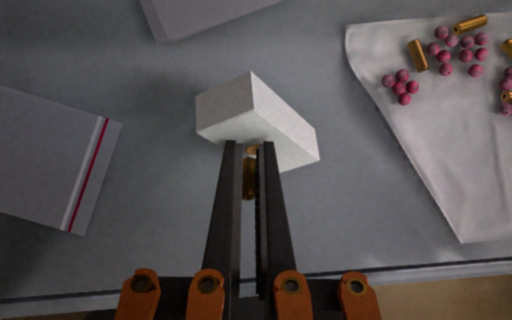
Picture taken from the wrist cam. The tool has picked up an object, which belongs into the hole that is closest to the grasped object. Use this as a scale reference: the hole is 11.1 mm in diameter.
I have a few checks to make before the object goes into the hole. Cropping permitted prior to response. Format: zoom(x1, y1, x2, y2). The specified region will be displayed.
zoom(200, 120, 300, 220)
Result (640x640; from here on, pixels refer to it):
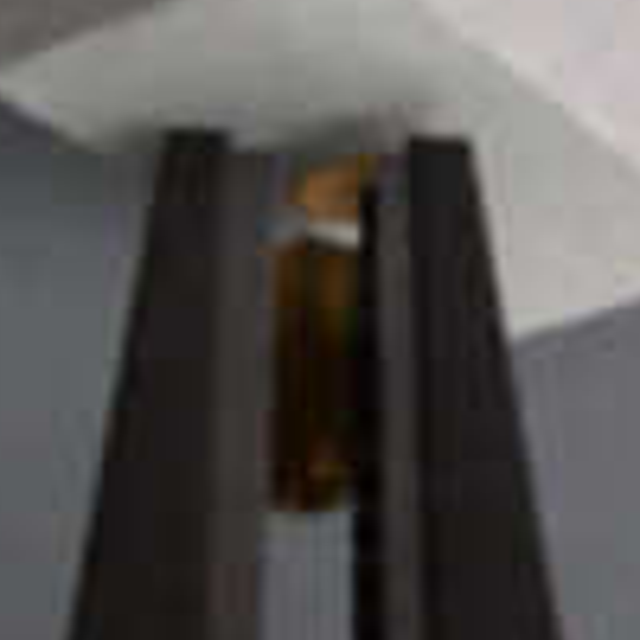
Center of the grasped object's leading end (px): [316, 254]
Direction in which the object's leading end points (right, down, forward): [0.05, -0.89, 0.44]
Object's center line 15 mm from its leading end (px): [304, 443]
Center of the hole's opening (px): [375, 189]
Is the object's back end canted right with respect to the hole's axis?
No
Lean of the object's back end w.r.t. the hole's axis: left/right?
Left
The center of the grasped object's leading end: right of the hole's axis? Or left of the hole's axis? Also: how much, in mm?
Left, 4.7 mm
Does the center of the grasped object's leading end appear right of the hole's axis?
No
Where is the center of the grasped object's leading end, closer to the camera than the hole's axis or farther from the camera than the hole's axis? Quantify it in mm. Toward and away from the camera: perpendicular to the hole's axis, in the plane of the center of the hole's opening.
Farther, 2.8 mm
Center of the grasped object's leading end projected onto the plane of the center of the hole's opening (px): [313, 211]
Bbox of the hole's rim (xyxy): [299, 154, 450, 222]
